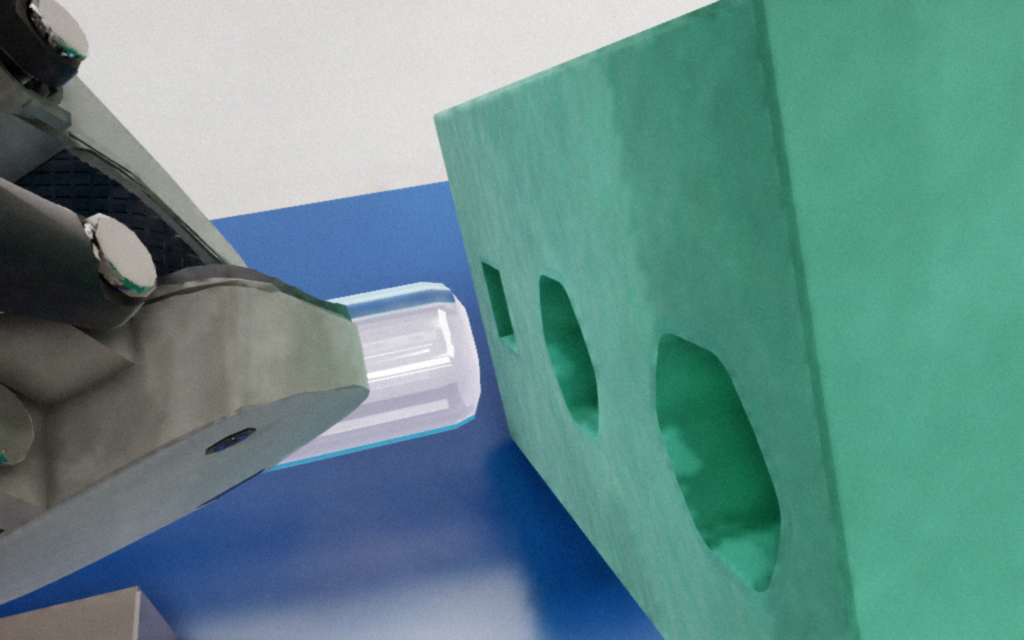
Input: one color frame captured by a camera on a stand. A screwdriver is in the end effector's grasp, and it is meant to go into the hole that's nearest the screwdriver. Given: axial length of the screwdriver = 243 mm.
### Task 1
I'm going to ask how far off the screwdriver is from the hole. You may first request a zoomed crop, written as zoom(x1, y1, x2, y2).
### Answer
zoom(220, 150, 650, 580)
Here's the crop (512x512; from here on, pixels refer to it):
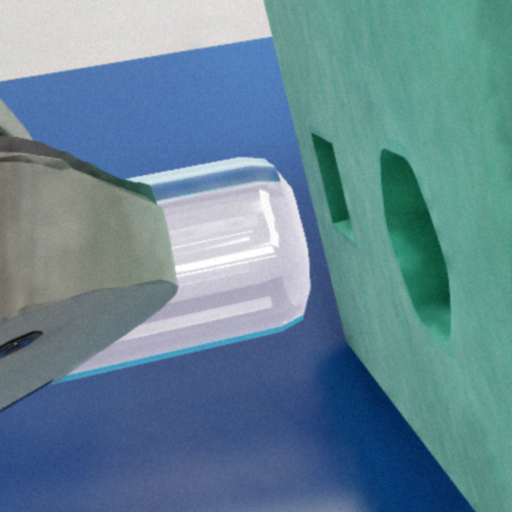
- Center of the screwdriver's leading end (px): (297, 235)
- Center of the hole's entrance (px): (413, 244)
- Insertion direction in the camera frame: [0.95, -0.27, 0.18]
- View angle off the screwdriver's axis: 81°
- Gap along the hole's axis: 17 mm
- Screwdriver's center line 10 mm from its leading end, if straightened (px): (222, 256)
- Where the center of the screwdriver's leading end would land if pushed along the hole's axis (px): (420, 200)

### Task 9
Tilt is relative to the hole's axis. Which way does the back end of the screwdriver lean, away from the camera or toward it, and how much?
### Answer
Toward the camera, 2 degrees.

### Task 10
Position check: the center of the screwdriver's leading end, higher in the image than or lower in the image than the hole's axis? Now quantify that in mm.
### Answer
6 mm higher

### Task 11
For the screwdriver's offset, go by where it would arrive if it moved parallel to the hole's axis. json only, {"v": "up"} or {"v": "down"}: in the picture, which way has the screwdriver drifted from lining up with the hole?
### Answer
{"v": "up"}

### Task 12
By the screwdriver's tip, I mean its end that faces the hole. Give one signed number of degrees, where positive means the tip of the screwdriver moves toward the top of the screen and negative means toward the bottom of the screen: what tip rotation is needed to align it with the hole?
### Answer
4

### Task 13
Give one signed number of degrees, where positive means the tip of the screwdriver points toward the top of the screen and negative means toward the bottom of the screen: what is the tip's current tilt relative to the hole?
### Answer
-4

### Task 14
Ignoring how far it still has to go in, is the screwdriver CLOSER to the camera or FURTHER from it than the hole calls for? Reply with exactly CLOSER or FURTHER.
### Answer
CLOSER

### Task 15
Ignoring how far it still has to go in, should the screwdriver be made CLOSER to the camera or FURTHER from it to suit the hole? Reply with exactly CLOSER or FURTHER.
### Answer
FURTHER
